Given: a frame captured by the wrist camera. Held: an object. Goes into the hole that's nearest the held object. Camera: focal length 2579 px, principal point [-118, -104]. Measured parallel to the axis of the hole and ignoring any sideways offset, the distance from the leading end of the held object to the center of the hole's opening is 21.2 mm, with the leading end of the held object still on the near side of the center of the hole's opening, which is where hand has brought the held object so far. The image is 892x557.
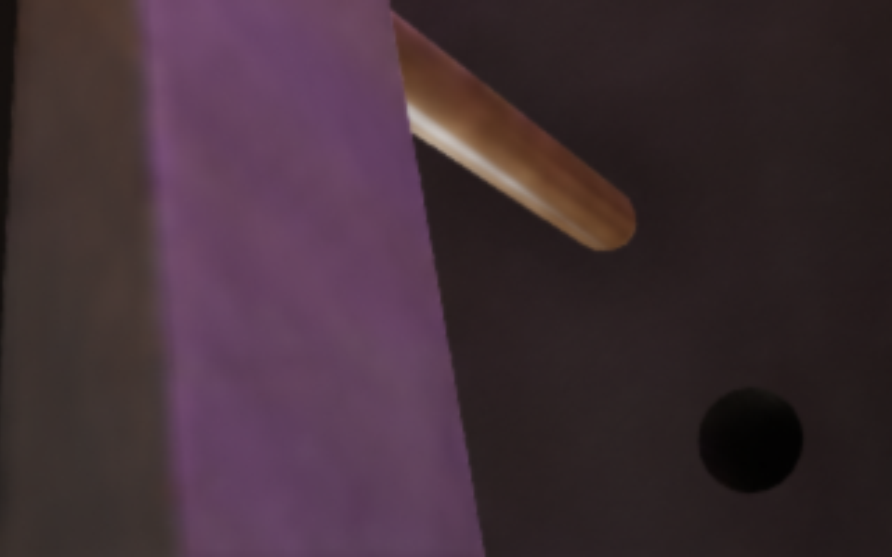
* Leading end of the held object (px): [615, 227]
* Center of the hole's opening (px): [750, 439]
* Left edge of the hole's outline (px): [698, 449]
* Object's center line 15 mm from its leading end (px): [509, 151]
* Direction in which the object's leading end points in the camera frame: [0.61, 0.39, 0.69]
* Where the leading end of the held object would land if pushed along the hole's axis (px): [742, 318]
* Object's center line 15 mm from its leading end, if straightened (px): [510, 152]
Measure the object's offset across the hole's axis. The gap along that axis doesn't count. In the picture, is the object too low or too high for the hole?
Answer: It's too high in the picture.
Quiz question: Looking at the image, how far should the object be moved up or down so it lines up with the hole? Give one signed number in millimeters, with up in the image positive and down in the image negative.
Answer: -8 mm
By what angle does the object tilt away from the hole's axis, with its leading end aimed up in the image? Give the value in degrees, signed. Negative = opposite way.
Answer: -0.3
